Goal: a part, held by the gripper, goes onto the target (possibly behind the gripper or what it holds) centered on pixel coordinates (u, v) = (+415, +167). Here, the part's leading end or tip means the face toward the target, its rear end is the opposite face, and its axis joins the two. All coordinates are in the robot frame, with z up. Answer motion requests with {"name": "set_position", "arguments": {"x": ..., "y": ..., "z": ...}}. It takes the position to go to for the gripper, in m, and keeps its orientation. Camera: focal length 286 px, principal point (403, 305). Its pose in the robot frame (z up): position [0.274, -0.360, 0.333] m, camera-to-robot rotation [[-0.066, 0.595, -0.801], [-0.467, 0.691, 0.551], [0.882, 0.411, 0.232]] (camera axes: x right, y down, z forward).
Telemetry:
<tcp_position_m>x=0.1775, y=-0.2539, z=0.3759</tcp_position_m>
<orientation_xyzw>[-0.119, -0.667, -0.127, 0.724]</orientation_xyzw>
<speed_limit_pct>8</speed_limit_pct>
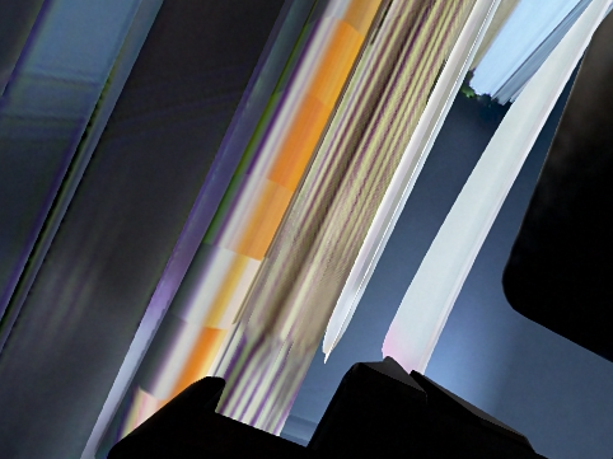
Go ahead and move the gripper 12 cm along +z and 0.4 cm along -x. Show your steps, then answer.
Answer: Now at x=0.1775, y=-0.2539, z=0.3759
Move by x=-0.0040, y=0.0000, z=0.1200
x: 0.1775 - 0.0040 = 0.1735
y: -0.2539 + 0.0000 = -0.2539
z: 0.3759 + 0.1200 = 0.4959
Answer: {"name": "set_position", "arguments": {"x": 0.1735, "y": -0.2539, "z": 0.4959}}
